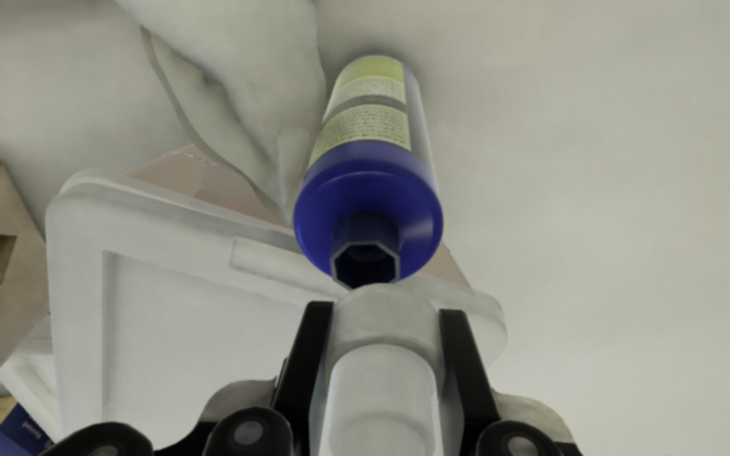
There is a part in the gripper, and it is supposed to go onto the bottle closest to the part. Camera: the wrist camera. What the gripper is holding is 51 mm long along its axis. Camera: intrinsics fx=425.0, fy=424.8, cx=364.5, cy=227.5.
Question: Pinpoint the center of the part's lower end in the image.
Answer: (384, 328)

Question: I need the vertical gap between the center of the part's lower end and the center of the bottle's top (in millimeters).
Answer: 24.5 mm

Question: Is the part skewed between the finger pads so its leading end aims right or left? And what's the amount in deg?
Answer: 0°

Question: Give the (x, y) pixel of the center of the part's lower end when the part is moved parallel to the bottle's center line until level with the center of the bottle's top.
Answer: (384, 264)

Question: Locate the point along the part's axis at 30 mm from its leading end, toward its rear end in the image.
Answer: (381, 438)

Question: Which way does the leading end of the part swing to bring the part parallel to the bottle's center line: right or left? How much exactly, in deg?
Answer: Left, 1°

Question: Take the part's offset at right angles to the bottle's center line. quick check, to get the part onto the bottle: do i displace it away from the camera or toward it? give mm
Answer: away from the camera, 1.9 mm

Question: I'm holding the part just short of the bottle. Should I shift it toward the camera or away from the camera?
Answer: I should shift it away from the camera.

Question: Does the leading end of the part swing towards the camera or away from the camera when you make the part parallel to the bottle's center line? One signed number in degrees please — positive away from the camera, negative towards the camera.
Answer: -7

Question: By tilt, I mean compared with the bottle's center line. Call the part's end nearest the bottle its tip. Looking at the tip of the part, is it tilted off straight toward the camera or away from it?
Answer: Away

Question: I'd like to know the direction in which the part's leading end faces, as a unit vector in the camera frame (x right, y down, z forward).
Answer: [0.06, -0.47, 0.88]

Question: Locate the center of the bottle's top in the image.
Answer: (365, 268)
